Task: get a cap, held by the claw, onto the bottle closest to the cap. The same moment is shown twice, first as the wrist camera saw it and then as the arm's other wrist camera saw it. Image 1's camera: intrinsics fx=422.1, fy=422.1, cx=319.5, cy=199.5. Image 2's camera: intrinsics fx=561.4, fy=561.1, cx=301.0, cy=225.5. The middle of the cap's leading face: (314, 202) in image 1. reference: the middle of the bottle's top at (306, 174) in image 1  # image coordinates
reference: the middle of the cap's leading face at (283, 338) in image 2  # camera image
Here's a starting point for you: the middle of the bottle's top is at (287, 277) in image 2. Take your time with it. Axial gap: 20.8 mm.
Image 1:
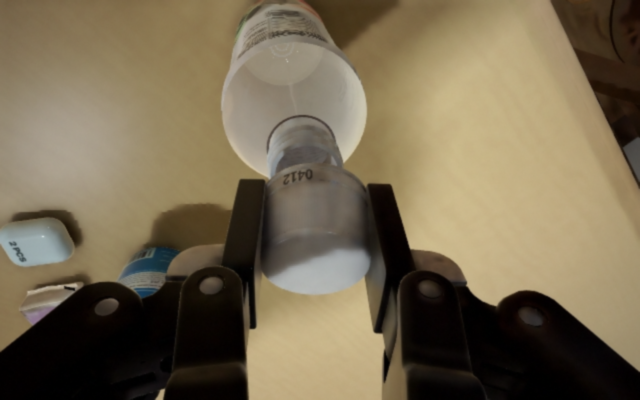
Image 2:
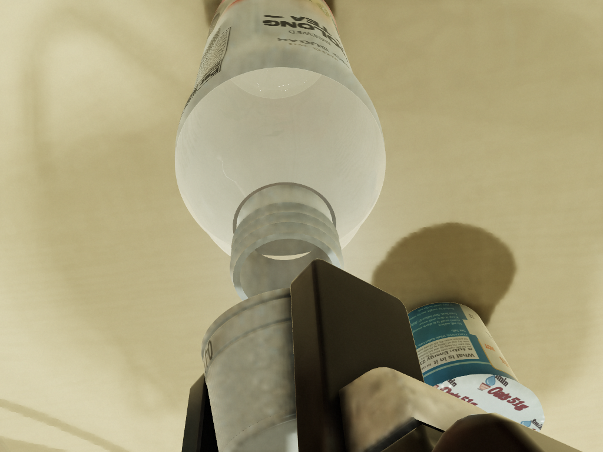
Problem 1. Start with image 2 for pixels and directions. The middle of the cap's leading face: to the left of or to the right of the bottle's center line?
left

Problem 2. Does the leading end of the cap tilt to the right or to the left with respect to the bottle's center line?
left

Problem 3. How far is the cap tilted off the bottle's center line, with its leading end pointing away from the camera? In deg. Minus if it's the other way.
-13

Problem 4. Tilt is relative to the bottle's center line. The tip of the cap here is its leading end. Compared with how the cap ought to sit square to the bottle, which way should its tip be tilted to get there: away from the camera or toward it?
Away from the camera

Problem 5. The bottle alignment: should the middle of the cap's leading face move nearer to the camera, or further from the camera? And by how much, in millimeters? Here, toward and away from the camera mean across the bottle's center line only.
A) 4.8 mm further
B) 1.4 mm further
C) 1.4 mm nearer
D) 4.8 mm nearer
B

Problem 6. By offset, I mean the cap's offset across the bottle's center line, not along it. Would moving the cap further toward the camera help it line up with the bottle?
No
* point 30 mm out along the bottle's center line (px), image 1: (316, 225)
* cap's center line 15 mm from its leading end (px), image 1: (314, 242)
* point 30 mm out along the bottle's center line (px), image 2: (293, 378)
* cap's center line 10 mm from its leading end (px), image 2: (293, 383)
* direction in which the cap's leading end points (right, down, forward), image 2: [-0.20, -0.70, 0.68]
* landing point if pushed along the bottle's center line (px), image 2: (281, 273)
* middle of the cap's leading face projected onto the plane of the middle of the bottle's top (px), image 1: (307, 169)

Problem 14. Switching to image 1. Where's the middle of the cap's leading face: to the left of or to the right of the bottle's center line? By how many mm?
0.7 mm right

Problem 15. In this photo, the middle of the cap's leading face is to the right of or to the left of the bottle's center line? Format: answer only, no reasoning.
right

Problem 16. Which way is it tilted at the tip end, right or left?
right

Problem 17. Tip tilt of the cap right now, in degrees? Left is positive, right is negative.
-8°
